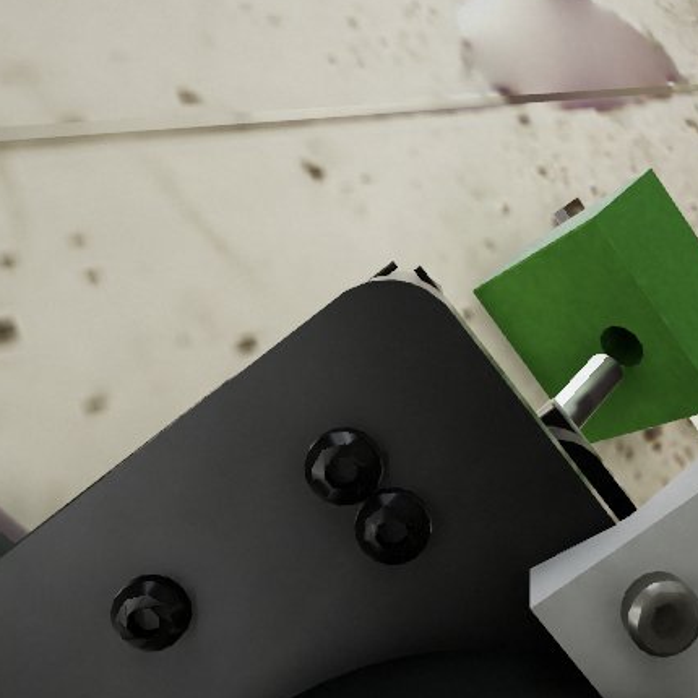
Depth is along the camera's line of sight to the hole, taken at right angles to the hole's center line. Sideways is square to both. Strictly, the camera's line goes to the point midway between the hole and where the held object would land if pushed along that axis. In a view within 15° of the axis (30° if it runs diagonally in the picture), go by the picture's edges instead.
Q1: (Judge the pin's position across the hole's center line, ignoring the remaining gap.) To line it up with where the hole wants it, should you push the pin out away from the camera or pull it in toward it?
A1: Pull in
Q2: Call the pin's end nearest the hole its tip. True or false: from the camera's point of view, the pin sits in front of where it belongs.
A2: False
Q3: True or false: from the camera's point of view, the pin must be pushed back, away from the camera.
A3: False
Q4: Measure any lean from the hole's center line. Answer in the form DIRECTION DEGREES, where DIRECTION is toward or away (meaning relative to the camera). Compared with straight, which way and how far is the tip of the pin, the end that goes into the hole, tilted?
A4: toward 4
